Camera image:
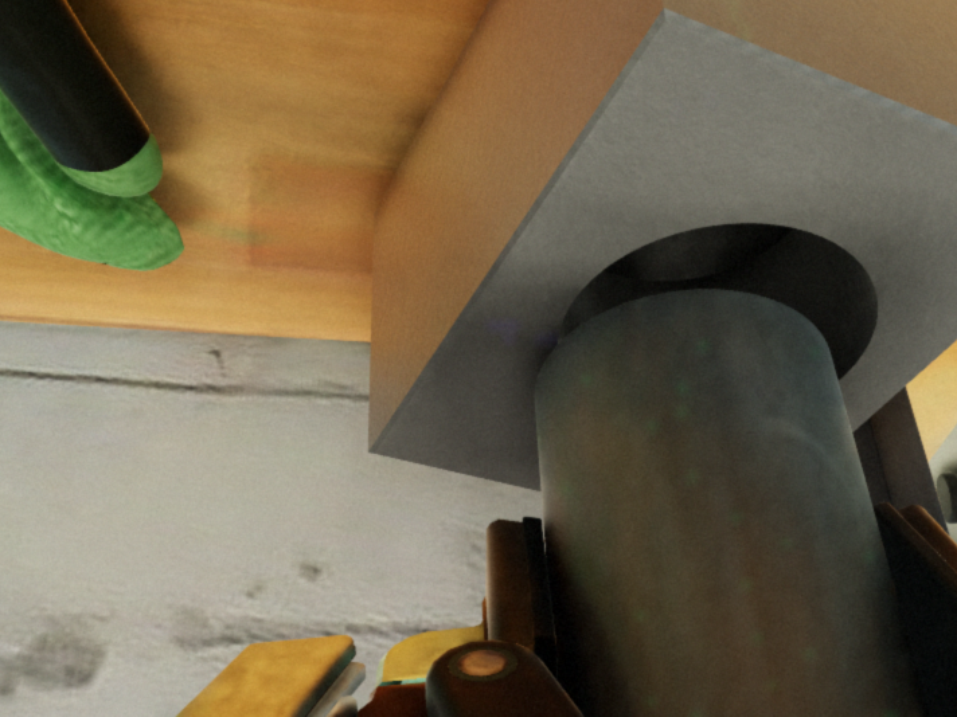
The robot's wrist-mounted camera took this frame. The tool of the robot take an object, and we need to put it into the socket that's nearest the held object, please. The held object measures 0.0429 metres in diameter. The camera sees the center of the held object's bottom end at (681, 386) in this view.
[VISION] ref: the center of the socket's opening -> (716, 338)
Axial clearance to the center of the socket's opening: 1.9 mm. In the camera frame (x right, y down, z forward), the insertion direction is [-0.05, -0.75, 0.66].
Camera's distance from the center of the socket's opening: 17.6 cm
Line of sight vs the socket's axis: 51°
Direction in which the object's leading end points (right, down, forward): [-0.04, -0.77, 0.64]
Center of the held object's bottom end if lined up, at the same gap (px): (718, 348)
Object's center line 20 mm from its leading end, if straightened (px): (703, 502)
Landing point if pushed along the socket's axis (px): (679, 375)

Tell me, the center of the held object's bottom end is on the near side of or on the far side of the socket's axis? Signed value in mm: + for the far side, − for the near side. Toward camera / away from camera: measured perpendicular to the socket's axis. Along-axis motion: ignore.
+7

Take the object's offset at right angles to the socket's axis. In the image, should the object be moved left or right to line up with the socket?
Right

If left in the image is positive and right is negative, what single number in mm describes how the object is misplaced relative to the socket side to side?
+6 mm

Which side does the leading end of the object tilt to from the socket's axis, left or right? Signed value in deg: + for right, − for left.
+1

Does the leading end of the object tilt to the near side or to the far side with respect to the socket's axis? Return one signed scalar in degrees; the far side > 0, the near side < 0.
-1
